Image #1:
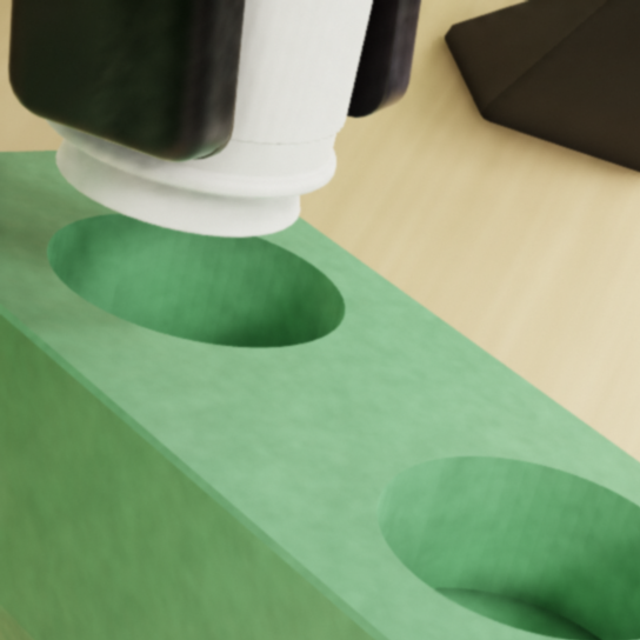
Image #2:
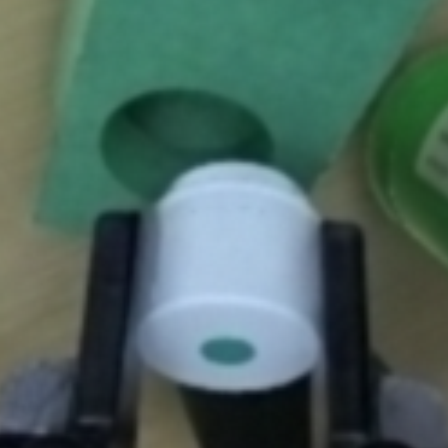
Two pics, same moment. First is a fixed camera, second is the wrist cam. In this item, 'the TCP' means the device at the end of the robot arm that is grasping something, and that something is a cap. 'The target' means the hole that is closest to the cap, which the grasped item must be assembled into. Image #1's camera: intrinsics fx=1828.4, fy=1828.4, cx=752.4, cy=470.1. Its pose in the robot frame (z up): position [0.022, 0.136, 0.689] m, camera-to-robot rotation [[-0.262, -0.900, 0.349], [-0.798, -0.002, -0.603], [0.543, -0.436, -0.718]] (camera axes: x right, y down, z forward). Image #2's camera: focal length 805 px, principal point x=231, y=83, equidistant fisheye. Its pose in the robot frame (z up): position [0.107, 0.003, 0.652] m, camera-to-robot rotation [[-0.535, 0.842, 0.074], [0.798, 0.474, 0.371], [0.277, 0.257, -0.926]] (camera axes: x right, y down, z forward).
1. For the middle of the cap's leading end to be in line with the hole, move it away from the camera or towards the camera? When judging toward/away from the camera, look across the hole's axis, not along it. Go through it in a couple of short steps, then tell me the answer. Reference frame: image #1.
Image #1: leading end at x=180, y=184, hole at x=200, y=277
Image #2: leading end at x=236, y=210, hole at x=187, y=154
Let g be the gap along the axis, d the offset away from image #1's camera, and s the offset to the right in image #1
s ≈ -4.1 mm
In image #1 it looks 9.3 mm out along the axis: 0.91 g + 0.41 d = 9.3
In image #2 it looks 9.8 mm across the axis (right is positive): -0.78 d - 0.62 s = 9.8
Solving: g = 14.4 mm, d = -9.3 mm
Answer: away
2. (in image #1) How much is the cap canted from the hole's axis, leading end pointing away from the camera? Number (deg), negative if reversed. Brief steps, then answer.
If it were straight, the cap would be seen about 68° from end-on
It's seen about 68° from end-on
Its rear end leans 68 - 68 = 0°
Answer: 0
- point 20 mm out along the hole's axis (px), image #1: x=235, y=117
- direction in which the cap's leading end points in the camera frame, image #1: [-0.32, 0.85, 0.42]
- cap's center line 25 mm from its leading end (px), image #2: x=229, y=331
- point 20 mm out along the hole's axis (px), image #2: x=176, y=237
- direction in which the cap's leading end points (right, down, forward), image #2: [0.05, -0.66, 0.75]
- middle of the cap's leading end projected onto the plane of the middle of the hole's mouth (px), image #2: x=239, y=151
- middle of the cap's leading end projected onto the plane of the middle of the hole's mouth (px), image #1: x=156, y=302
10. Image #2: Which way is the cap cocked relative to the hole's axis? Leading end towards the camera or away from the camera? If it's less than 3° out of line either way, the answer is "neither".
neither
